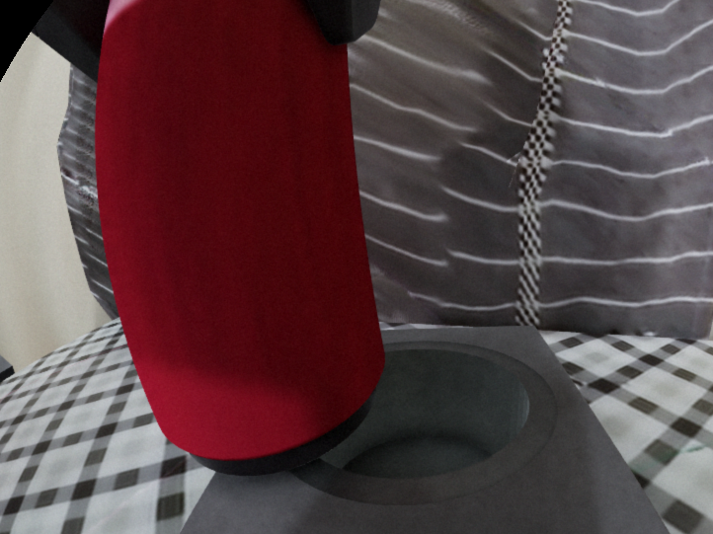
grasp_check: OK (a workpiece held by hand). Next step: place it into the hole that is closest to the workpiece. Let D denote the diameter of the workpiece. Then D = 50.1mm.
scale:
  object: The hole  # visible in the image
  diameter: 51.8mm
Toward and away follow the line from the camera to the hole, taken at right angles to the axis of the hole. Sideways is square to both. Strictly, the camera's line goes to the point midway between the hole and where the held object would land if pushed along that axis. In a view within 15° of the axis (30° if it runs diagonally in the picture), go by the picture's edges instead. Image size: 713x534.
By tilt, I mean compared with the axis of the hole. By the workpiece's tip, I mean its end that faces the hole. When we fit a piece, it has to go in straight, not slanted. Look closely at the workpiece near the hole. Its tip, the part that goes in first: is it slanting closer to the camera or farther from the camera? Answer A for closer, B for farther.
B
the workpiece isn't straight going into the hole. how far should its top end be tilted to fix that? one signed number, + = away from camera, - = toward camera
+5.1°
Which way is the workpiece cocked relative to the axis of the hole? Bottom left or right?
right
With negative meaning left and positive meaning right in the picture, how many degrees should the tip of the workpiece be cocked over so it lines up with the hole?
-2.3°
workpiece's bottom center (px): (275, 401)
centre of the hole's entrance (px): (410, 396)
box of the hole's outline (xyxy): [295, 349, 528, 478]
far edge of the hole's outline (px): (387, 351)
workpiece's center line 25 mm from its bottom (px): (244, 290)
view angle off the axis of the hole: 59.1°
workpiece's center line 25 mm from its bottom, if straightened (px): (251, 286)
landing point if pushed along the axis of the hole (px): (279, 413)
